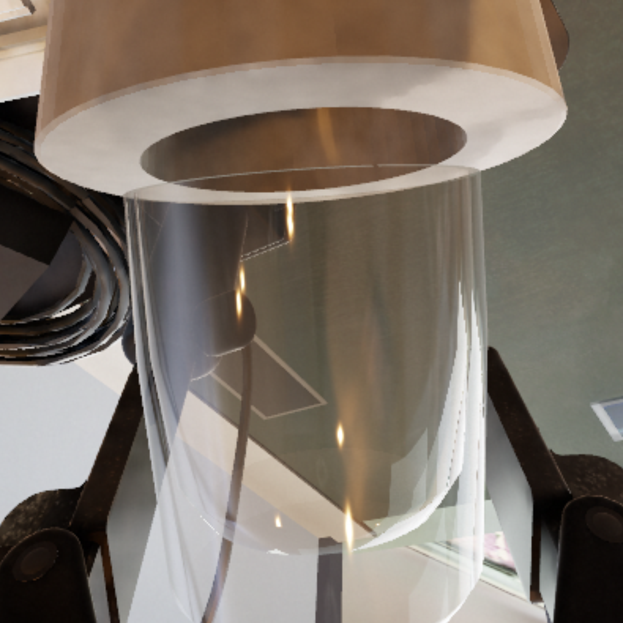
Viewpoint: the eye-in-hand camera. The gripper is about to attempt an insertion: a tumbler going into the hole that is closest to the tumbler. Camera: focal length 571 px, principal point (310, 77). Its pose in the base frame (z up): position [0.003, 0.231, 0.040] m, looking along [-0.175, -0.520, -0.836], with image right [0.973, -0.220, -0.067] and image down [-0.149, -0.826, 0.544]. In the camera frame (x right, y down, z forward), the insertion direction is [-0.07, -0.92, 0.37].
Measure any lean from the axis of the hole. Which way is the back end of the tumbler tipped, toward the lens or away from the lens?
Away from the lens
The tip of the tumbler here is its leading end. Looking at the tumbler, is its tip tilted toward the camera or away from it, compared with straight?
toward
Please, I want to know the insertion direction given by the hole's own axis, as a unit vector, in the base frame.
[0.00, 0.58, -0.81]
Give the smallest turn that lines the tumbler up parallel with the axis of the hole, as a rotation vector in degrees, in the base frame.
[-7, 2, 1]
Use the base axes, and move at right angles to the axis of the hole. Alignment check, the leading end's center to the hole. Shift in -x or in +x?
-x
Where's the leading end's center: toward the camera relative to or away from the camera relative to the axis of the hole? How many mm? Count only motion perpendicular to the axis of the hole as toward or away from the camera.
Toward, 13.4 mm
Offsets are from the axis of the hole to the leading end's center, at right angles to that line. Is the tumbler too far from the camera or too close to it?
Too close to the camera, by 13.4 mm.
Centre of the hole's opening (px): (305, 160)
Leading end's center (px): (303, 187)
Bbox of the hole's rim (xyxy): [139, 107, 467, 192]
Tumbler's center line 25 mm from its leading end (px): (310, 306)
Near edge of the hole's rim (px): (302, 108)
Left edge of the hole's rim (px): (145, 172)
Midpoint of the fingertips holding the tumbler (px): (315, 378)
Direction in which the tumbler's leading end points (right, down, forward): [-0.07, -0.96, 0.26]
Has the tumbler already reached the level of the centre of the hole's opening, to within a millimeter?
No
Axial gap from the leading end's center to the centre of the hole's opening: 9.5 mm
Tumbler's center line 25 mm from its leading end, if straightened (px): (311, 306)
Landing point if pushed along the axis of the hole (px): (300, 146)
